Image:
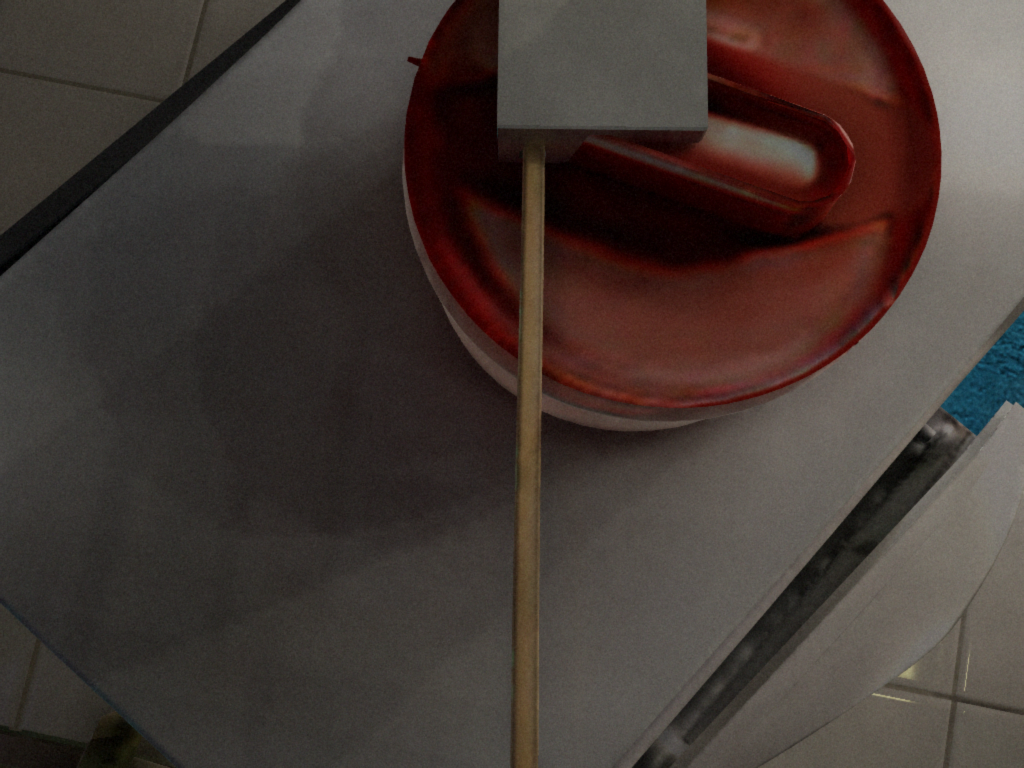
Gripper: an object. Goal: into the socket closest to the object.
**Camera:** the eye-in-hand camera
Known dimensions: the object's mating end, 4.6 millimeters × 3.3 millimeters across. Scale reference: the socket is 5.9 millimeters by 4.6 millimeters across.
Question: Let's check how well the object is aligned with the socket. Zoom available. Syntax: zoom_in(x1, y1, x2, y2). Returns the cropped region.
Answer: zoom_in(440, 70, 640, 270)
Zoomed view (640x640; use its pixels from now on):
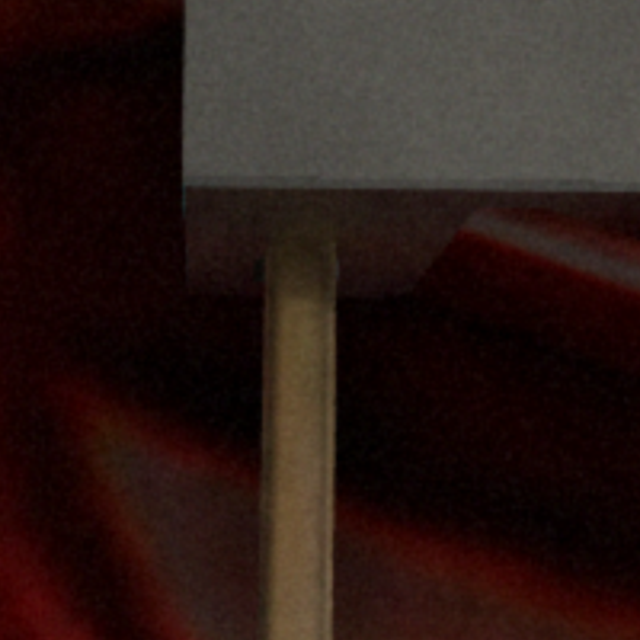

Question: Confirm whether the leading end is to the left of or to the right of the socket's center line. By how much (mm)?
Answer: 0 mm

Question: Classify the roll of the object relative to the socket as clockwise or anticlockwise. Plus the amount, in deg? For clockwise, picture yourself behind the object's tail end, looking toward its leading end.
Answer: Clockwise, 7 deg

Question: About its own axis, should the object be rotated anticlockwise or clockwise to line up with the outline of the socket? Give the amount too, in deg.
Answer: Anticlockwise, 7 deg

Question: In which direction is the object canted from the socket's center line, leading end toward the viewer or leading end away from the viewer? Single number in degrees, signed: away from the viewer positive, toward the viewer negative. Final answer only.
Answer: 8

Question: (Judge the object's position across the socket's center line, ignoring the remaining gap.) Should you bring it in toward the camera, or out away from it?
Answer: Out away from it

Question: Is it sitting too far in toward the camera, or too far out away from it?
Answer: Too far in toward the camera

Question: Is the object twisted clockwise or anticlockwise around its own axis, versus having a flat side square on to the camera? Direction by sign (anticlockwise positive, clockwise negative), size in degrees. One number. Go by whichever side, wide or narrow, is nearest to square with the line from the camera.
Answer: -8

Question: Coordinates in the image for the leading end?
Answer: (301, 250)

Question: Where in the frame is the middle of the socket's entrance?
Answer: (295, 269)

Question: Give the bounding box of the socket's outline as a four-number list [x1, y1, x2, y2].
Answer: [253, 256, 338, 282]

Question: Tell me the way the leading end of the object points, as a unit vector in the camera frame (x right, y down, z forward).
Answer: [0.02, -0.96, 0.26]

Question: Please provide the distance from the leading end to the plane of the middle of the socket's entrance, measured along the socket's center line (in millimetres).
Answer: 1 mm

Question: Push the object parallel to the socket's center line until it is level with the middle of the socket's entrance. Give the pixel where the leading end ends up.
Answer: (301, 232)
